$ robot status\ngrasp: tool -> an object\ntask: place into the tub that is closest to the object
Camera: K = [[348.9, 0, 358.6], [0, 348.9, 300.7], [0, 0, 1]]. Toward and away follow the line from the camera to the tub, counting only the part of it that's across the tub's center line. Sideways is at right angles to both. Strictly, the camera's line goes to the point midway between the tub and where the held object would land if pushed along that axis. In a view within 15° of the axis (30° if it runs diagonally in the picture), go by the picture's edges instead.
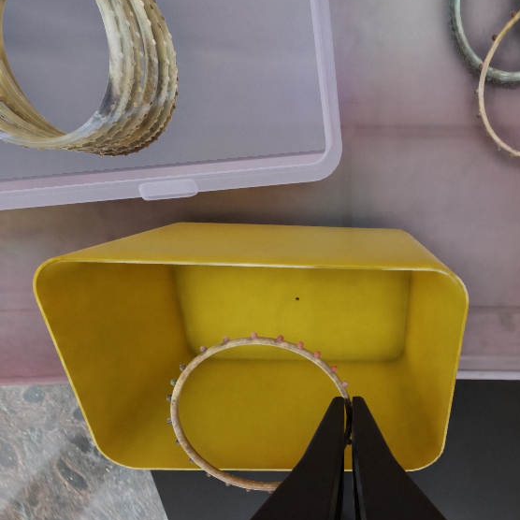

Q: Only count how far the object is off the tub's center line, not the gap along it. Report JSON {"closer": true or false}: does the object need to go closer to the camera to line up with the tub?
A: {"closer": true}
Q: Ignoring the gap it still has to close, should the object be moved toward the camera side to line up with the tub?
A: Yes
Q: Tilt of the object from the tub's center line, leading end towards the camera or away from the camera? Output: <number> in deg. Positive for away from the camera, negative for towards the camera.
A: 6
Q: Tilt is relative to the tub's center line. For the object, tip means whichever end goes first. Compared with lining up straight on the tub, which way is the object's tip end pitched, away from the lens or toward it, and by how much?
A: Away from the lens, 6°
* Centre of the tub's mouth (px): (263, 380)
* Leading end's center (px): (264, 416)
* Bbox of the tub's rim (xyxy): [27, 259, 470, 469]
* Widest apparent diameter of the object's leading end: 189 px
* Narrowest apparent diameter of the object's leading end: 154 px
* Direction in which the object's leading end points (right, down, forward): [-0.02, -0.32, 0.95]
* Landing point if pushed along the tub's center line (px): (271, 395)
